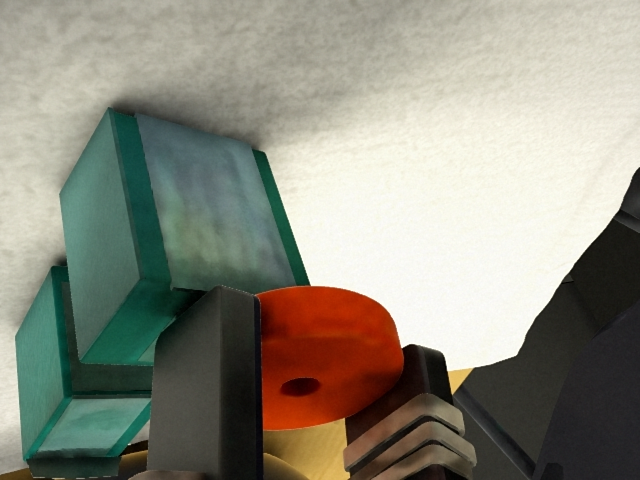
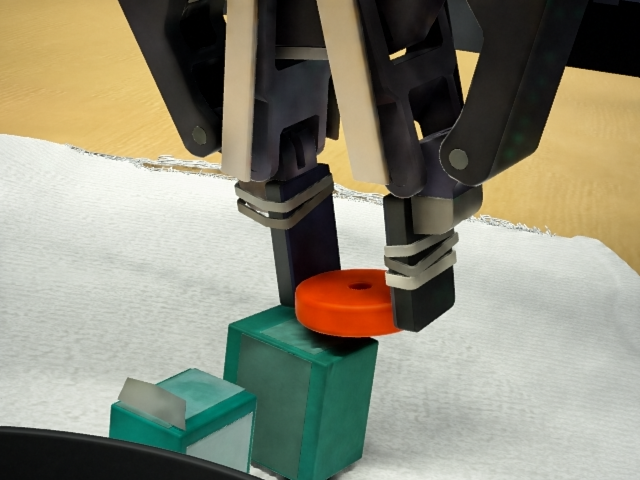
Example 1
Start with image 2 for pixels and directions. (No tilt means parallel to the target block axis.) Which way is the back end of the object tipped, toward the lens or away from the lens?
Away from the lens
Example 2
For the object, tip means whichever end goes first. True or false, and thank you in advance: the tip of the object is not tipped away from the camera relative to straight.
True
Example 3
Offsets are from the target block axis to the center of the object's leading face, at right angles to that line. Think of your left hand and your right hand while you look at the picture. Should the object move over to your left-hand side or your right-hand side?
It should move over to the left-hand side.
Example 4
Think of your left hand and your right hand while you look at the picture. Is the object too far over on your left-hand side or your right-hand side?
It's too far over on the right-hand side.
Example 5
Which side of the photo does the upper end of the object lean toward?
The left.
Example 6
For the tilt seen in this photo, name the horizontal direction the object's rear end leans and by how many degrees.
Left, 8°
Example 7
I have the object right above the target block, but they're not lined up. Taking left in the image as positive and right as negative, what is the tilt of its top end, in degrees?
8°
